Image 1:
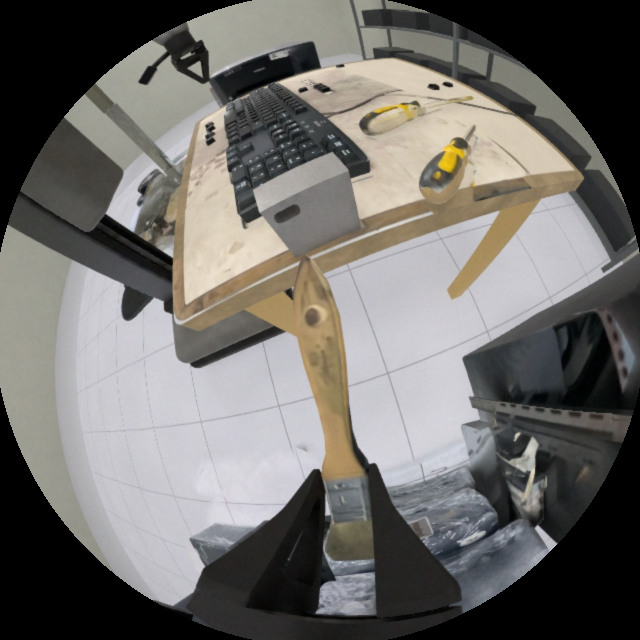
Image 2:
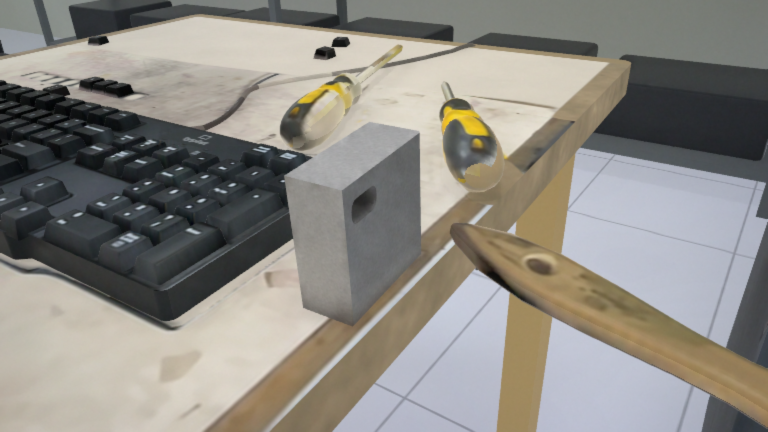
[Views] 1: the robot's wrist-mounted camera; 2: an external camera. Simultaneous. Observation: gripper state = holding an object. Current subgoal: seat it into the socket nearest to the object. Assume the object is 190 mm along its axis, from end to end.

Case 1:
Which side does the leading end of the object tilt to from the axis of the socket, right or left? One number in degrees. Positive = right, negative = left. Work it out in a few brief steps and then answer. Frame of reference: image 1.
Leading end at (305, 256)
50 mm back along its center line: (323, 351)
If it were straight, that would be at (341, 345)
The difference has a component of 19.9 px left
At about 2.18 px/mm, that's 19.9 / 2.18 = 9.1 mm
Its rear end leans asin(9.1 / 50) = 10° that way, so its leading end points right
Answer: 10
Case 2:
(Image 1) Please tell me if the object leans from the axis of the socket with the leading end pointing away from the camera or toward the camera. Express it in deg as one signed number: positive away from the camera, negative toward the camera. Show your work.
If it were straight, the object would be seen about 55° from end-on
It's seen about 63° from end-on
Its rear end leans 63 - 55 = 8° away from the camera, so its leading end points toward the camera
Answer: -8
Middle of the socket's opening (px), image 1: (287, 214)
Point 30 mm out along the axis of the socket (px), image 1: (302, 249)
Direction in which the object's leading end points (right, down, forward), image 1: [-0.18, -0.97, 0.18]
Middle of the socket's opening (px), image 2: (364, 204)
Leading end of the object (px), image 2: (452, 228)
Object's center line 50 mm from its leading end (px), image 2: (591, 299)
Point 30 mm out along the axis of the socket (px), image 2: (439, 224)
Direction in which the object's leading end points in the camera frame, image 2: [-0.74, -0.40, 0.54]
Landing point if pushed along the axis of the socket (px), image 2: (364, 205)
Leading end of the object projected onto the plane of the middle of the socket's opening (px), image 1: (287, 214)
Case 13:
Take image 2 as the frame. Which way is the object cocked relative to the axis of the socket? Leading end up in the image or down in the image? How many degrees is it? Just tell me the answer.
Up, 11°
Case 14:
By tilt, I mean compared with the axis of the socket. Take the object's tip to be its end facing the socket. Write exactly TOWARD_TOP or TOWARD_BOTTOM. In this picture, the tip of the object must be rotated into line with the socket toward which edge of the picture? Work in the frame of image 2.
TOWARD_BOTTOM
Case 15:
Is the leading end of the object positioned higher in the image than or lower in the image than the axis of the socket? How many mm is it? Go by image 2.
Lower, 0.2 mm
